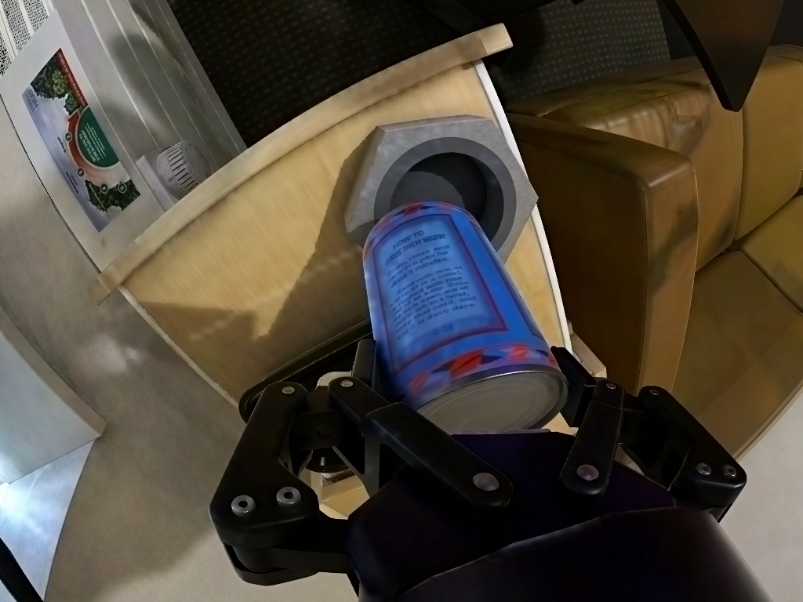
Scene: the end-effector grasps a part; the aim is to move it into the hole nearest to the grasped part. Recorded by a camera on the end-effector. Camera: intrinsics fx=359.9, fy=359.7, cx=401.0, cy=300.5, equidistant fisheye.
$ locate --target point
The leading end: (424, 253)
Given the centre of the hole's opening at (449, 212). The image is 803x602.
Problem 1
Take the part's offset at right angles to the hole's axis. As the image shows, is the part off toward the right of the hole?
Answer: No

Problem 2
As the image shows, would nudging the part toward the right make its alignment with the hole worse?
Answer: No

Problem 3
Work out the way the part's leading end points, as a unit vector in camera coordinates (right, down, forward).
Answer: [-0.17, -0.69, 0.70]

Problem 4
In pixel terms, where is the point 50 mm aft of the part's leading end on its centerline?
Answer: (445, 313)

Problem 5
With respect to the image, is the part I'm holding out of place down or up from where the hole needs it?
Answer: down

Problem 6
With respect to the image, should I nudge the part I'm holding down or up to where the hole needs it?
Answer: up

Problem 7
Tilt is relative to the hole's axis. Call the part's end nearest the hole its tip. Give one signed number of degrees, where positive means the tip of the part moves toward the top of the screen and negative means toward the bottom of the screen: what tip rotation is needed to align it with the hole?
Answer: -12.7

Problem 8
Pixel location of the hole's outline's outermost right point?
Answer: (503, 210)

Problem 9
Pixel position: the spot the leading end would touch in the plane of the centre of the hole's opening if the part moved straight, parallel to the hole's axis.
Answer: (415, 238)

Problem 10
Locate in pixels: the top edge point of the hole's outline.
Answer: (451, 152)
